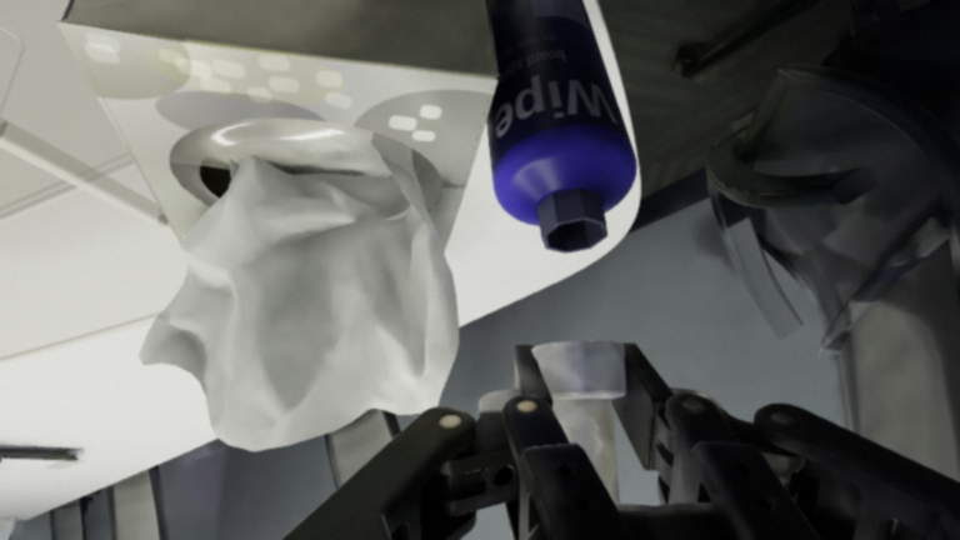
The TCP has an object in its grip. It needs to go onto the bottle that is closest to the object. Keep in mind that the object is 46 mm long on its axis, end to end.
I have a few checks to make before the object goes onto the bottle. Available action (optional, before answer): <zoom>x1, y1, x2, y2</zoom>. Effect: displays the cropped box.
<zoom>400, 160, 750, 510</zoom>
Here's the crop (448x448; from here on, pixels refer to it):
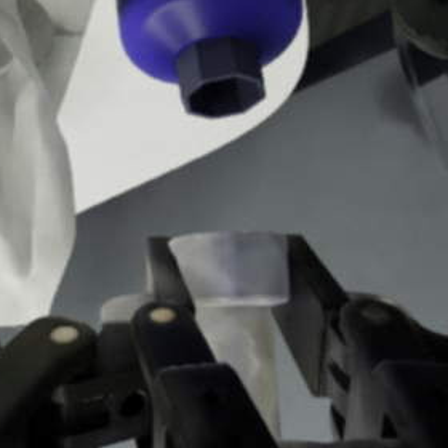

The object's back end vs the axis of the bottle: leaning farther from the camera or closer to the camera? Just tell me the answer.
farther

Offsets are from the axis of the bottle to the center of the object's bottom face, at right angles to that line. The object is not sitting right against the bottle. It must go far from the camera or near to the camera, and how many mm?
Near to the camera, by 4.6 mm.

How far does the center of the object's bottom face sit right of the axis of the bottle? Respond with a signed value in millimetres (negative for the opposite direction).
-5.6

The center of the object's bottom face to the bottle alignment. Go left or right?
right

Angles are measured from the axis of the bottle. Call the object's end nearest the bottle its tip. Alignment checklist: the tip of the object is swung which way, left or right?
right
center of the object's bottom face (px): [226, 239]
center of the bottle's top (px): [223, 97]
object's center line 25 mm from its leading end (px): [234, 346]
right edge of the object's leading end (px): [286, 236]
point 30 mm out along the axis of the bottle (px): [243, 203]
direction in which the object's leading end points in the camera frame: [-0.02, -0.96, 0.28]
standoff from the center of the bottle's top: 36.9 mm
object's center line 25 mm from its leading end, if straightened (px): [244, 344]
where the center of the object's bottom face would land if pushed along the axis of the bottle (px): [204, 110]
